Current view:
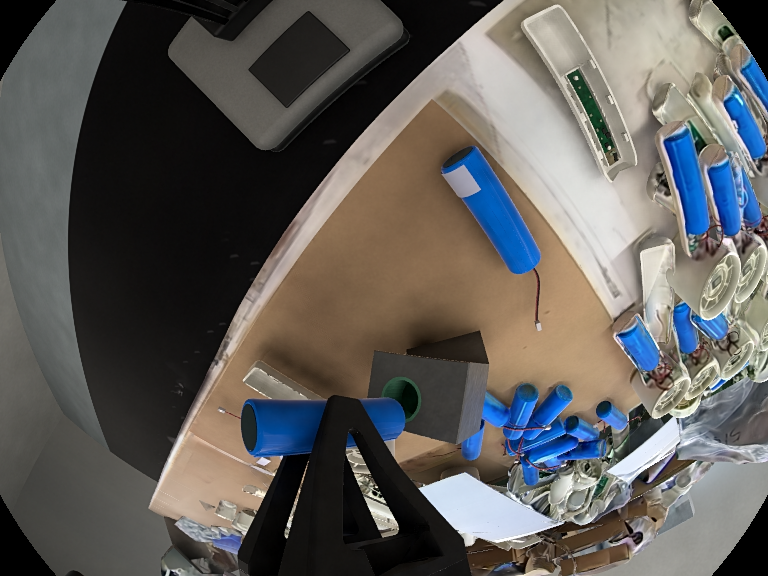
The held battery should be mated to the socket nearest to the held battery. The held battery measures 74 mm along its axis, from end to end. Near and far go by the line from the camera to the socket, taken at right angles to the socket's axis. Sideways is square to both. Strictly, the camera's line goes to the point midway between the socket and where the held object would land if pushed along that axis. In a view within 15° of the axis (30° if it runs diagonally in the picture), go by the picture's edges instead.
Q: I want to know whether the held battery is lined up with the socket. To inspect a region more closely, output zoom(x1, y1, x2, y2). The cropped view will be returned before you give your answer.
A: zoom(200, 310, 440, 550)
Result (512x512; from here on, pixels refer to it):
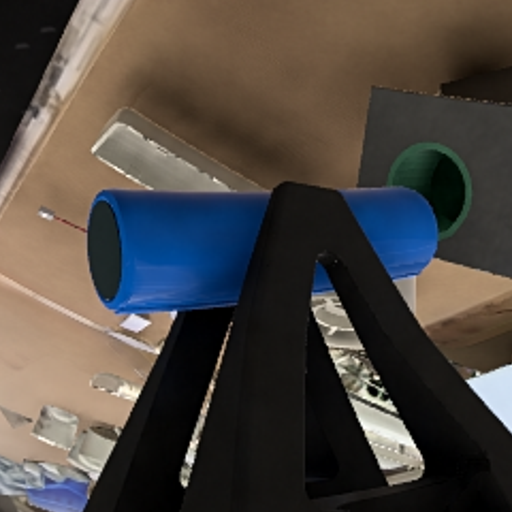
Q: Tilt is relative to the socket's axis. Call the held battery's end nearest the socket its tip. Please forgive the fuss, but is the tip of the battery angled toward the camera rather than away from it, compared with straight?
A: Yes
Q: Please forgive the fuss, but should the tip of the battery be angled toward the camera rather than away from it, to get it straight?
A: No
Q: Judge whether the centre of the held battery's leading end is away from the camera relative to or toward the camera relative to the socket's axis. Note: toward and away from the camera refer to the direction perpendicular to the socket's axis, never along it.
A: toward
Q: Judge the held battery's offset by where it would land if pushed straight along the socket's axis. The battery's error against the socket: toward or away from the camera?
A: Toward
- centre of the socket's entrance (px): (427, 192)
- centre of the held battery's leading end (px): (406, 232)
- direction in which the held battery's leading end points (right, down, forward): [0.72, 0.21, 0.67]
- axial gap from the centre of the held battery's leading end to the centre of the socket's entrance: 20.5 mm
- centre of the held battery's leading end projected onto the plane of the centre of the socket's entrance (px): (448, 223)
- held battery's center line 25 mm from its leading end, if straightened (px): (340, 243)
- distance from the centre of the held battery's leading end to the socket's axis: 10.7 mm
